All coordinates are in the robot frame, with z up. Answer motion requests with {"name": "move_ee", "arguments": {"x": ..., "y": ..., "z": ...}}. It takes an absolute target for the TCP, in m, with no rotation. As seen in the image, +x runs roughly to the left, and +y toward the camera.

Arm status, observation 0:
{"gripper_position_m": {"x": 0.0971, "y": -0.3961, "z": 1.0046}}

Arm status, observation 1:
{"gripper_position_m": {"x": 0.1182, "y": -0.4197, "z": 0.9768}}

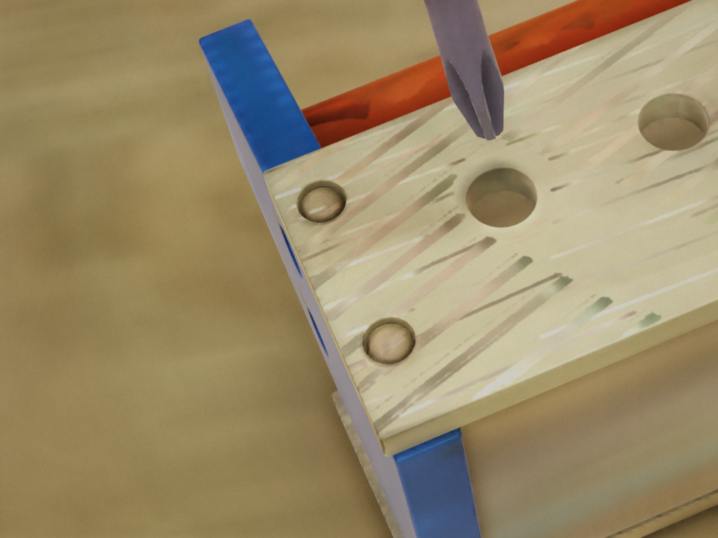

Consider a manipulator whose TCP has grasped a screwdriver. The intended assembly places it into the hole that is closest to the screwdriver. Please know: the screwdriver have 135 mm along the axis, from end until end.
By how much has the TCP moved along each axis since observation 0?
{"x": 0.0211, "y": -0.0236, "z": -0.0278}
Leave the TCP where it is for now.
{"name": "move_ee", "arguments": {"x": 0.1182, "y": -0.4197, "z": 0.9768}}
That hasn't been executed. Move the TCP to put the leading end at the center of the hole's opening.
{"name": "move_ee", "arguments": {"x": 0.1176, "y": -0.4223, "z": 0.9496}}
